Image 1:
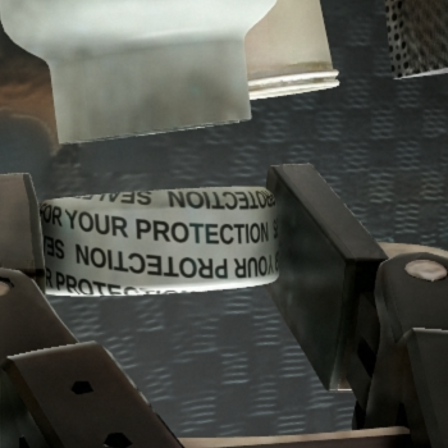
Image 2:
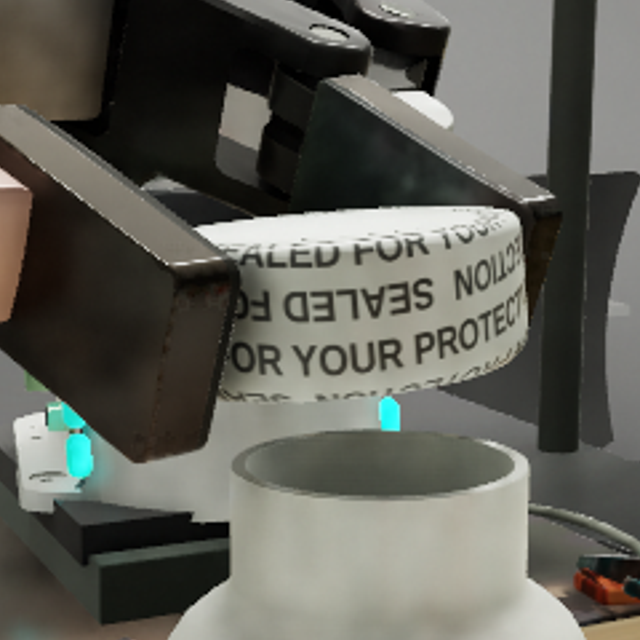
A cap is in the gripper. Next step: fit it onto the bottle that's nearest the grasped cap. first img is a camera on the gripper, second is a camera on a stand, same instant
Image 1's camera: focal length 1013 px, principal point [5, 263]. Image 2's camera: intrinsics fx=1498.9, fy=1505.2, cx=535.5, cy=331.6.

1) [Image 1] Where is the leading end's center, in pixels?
[151, 194]

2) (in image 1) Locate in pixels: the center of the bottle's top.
[154, 132]

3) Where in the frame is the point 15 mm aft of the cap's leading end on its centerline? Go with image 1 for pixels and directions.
[156, 285]

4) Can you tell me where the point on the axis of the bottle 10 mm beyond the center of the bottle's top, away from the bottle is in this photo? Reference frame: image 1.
[160, 192]

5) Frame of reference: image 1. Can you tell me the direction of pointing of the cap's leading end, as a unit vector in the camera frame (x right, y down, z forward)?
[-0.06, -1.00, -0.03]

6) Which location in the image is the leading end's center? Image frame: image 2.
[345, 366]

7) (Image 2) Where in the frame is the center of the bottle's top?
[381, 460]

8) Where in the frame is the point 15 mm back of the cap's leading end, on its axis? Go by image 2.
[333, 226]

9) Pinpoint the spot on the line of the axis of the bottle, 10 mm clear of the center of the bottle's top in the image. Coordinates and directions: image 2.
[382, 369]

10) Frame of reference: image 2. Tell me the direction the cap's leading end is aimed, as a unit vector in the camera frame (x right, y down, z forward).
[0.06, 0.98, 0.16]

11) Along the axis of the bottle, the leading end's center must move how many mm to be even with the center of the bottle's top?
10.1 mm

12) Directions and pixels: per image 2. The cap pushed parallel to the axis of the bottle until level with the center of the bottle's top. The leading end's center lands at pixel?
[345, 458]

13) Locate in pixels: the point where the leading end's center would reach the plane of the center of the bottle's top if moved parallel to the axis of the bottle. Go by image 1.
[144, 133]

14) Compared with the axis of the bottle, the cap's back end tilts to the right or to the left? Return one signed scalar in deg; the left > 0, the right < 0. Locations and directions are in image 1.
+3

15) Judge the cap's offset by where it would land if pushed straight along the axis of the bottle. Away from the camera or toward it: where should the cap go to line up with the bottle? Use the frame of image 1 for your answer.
Away from it

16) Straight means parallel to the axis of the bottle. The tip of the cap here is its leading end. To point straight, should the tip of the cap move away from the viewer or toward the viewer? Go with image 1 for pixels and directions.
toward
